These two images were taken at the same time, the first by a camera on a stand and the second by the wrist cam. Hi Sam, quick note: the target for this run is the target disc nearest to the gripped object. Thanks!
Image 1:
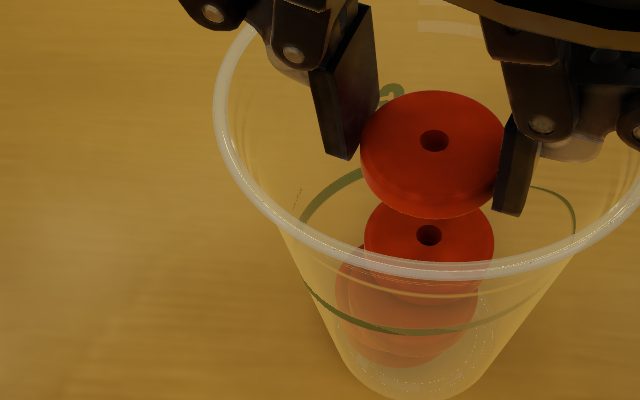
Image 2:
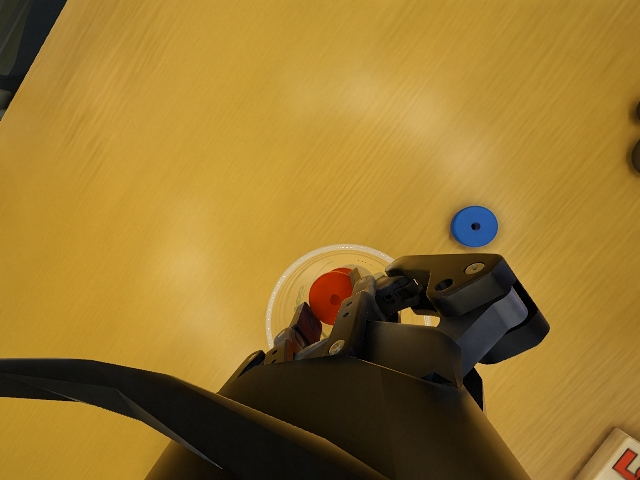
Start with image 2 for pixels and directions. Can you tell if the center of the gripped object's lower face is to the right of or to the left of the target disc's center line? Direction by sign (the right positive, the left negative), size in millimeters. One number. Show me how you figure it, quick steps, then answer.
Leading end at (335, 296), target disc at (342, 290)
Gap along the axis ≈ 28.4 mm
Pushed straight on, it lands at (338, 289)
Its miss has a component of 3.7 px to the left
Scale that way ≈ 1.18 px/mm
Offset = 3.7 / 1.18 = 3.1 mm
Answer: -3.1

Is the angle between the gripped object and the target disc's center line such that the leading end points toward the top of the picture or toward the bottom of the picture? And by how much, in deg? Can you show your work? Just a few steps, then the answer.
Leading end at (335, 296)
10 mm back along its center line: (334, 299)
If it were straight, that would be at (334, 299)
The difference has a component of 0.2 px toward the bottom of the picture
At about 1.44 px/mm, that's 0.2 / 1.44 = 0.1 mm
Its rear end leans asin(0.1 / 10) = 1° that way, so its leading end points toward the top of the picture
Answer: 1 deg up

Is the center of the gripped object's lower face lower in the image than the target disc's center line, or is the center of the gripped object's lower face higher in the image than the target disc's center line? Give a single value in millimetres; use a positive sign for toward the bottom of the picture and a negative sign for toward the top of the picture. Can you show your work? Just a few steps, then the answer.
Leading end at (335, 296), target disc at (342, 290)
Gap along the axis ≈ 28.4 mm
Pushed straight on, it lands at (338, 289)
Its miss has a component of 1.3 px toward the top of the picture
Scale that way ≈ 1.18 px/mm
Offset = 1.3 / 1.18 = 1.1 mm
Answer: -1.1

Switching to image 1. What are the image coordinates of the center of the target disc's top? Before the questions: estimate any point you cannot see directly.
(429, 234)

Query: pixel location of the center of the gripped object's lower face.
(432, 163)

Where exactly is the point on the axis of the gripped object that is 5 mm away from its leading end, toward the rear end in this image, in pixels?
(433, 151)

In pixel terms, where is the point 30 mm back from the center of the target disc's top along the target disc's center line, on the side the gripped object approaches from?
(436, 168)

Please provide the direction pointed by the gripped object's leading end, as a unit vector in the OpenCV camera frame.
[0.06, 0.60, 0.80]

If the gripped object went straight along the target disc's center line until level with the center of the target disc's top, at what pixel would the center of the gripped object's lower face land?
(426, 225)

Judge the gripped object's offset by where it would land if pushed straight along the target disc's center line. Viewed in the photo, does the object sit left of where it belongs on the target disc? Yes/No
Yes

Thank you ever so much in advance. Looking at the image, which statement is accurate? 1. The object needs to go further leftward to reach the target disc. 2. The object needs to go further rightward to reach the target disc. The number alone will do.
2
